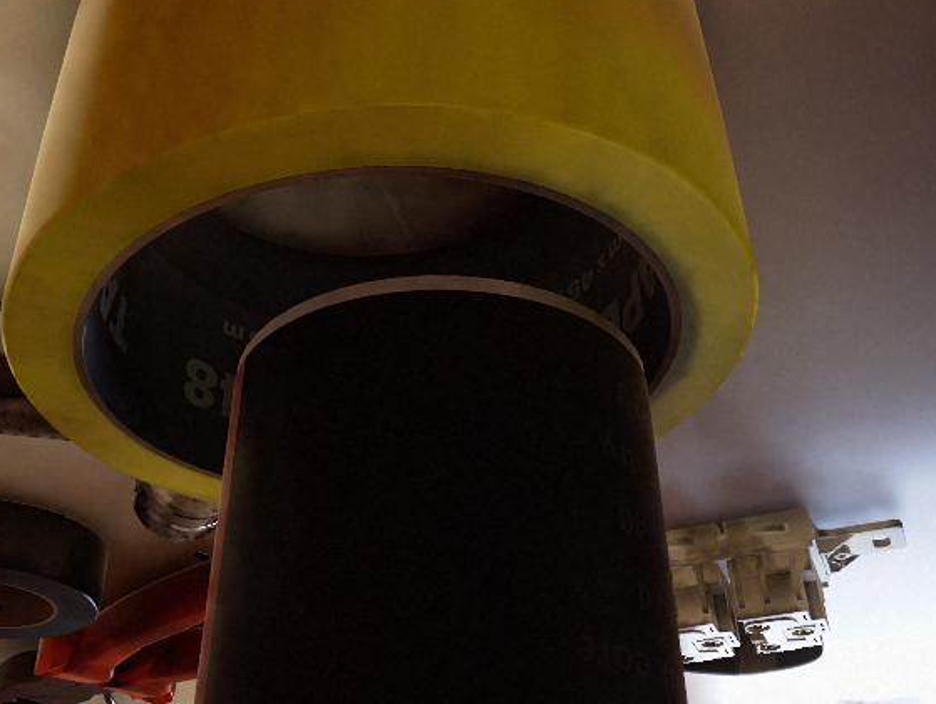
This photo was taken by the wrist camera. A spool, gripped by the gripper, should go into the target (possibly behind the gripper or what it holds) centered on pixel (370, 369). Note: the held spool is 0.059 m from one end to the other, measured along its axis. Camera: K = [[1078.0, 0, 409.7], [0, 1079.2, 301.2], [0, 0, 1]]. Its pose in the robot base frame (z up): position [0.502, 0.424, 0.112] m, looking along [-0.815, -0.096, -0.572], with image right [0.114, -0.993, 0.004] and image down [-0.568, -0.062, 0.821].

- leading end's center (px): (439, 394)
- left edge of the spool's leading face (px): (238, 391)
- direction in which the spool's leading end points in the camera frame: [0.02, -0.82, 0.57]
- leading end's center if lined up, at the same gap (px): (370, 417)
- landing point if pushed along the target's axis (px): (438, 345)
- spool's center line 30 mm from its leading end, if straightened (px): (444, 629)

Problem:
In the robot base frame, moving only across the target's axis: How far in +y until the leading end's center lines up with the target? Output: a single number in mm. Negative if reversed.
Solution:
8.3

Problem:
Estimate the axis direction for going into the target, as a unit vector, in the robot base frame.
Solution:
[0.00, 0.00, -1.00]

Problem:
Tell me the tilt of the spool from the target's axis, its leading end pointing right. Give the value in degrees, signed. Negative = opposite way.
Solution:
1

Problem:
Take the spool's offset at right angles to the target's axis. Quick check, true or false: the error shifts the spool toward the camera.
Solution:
True

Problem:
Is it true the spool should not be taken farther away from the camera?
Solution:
No

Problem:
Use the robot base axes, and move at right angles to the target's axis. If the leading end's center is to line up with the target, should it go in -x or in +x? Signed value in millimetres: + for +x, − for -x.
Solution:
-6.8

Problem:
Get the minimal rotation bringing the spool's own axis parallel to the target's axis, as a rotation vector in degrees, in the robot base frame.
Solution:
[1, 0, 0]

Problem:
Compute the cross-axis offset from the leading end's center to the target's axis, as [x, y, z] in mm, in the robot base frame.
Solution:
[-6.8, 8.3, 0.0]
